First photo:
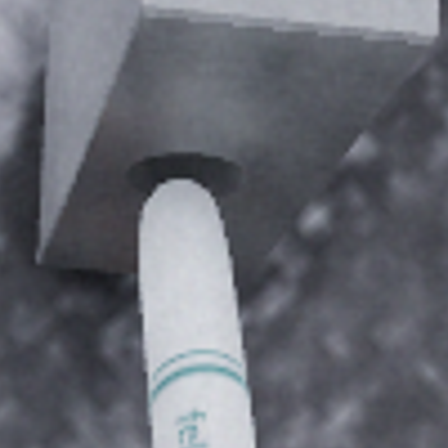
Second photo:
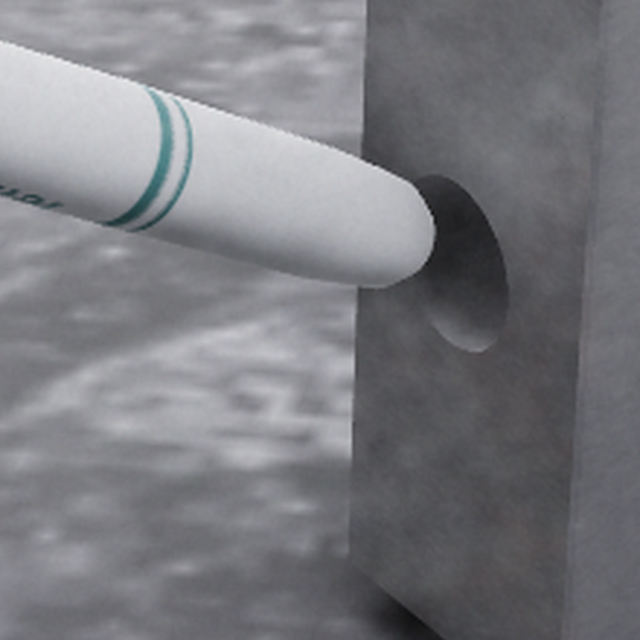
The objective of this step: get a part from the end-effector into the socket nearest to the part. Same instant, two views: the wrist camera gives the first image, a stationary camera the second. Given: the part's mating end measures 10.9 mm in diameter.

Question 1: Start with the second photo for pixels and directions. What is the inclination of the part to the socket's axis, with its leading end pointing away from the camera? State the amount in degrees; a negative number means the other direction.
20
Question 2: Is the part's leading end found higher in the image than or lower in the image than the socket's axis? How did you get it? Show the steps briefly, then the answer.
Leading end at [410, 241], socket at [453, 263]
Gap along the axis ≈ 3.3 mm
Pushed straight in, it lands at [444, 229]
Its miss has a component of 34.4 px up in the image
Scale that way ≈ 12.63 px/mm
Offset = 34.4 / 12.63 = 2.7 mm
Answer: Higher
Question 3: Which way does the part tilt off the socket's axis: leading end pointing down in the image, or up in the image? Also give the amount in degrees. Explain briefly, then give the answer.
Leading end at [410, 241]
30 mm back along its center line: [140, 159]
If it were straight, that would be at [88, 345]
The difference has a component of 159.5 px up in the image
At about 13.23 px/mm, that's 159.5 / 13.23 = 12.1 mm
Its tail end leans asin(12.1 / 30) = 24° that way, so its leading end points down in the image
Answer: 24° down
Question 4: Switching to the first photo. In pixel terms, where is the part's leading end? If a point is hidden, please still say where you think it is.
[177, 197]
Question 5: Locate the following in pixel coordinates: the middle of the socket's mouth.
[185, 177]
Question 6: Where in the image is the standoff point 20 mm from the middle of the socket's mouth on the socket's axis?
[176, 349]
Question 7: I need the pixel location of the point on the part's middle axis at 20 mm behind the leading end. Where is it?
[190, 321]
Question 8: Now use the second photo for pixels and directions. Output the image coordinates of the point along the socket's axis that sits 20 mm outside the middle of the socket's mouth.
[242, 332]
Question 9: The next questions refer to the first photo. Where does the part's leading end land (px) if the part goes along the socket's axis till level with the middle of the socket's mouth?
[178, 169]
